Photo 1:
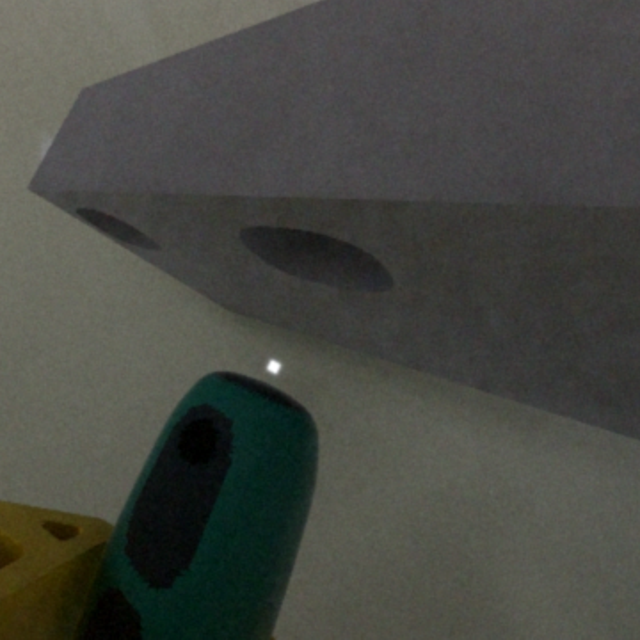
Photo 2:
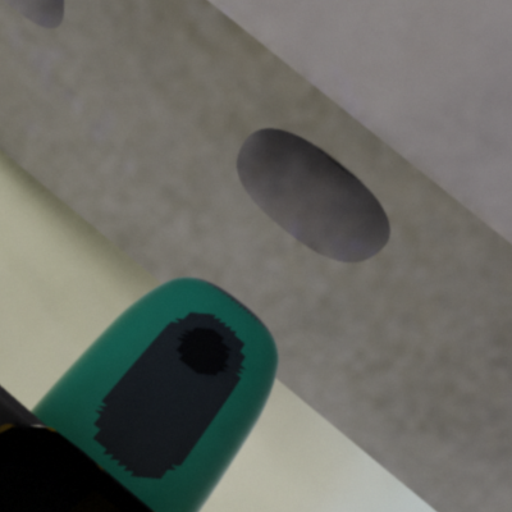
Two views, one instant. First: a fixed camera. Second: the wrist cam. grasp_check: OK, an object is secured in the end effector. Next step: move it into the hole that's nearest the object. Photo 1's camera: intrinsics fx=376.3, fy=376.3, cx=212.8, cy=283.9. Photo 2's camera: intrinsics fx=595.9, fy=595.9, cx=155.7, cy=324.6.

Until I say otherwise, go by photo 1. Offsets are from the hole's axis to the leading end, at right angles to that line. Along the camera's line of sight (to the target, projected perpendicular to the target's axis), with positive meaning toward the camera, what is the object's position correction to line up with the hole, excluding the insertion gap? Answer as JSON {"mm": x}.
{"mm": -3.0}
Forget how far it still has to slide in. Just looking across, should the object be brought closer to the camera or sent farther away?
farther away
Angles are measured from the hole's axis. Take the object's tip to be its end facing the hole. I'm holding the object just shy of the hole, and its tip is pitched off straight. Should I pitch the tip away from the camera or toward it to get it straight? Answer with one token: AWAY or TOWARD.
TOWARD
